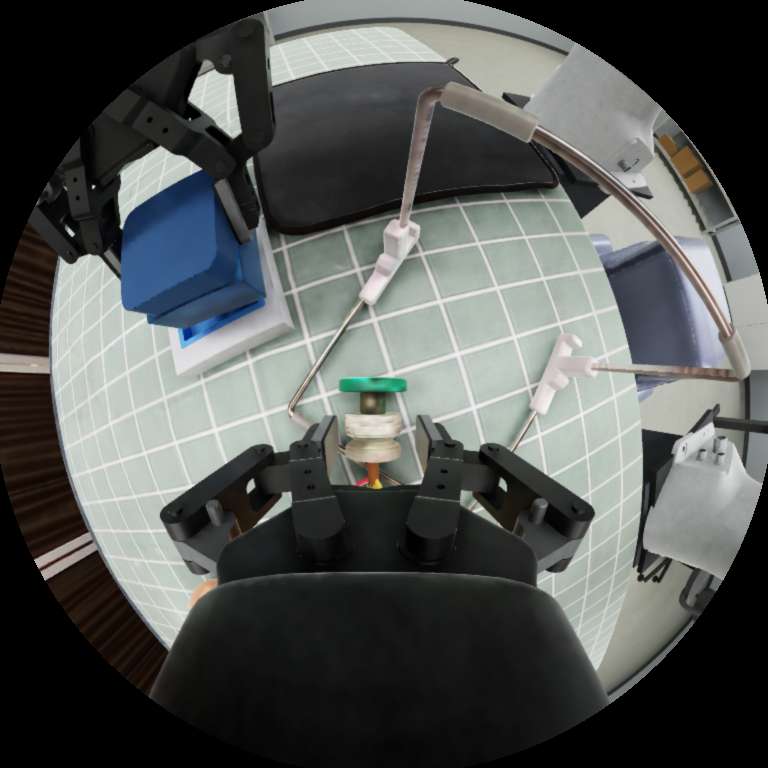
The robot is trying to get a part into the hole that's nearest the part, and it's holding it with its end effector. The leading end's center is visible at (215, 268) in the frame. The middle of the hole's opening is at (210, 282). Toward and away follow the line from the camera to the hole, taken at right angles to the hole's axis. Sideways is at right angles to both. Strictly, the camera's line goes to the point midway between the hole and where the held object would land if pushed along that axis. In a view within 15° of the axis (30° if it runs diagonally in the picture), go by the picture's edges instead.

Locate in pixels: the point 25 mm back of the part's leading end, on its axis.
(196, 256)
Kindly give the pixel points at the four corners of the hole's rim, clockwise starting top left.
(174, 268), (242, 228), (258, 302), (184, 341)
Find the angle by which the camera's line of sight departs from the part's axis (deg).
35
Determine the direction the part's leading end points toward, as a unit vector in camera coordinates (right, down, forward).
[-0.11, -0.09, 0.99]
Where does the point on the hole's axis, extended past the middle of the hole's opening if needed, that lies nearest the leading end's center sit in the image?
(199, 275)
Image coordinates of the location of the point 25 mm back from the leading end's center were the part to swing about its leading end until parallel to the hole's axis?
(194, 253)
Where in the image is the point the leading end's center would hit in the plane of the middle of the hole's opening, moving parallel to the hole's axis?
(226, 276)
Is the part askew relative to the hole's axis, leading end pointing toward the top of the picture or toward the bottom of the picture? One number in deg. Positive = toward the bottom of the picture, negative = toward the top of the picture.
-2
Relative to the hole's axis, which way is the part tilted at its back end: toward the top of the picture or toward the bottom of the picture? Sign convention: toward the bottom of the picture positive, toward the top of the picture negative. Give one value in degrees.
2
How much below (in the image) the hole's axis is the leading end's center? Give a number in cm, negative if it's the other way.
-0.94
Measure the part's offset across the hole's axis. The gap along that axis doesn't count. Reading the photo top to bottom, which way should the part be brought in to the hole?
Toward the bottom
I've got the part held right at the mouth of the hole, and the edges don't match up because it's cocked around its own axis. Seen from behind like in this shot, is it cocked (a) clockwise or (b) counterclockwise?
a
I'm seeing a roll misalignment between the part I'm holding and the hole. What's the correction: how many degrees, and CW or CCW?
6° CCW
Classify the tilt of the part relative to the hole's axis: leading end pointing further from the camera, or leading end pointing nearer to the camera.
further
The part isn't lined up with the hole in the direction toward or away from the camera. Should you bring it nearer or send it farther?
Farther
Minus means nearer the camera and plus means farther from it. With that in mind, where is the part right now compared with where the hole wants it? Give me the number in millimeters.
-9.5 mm
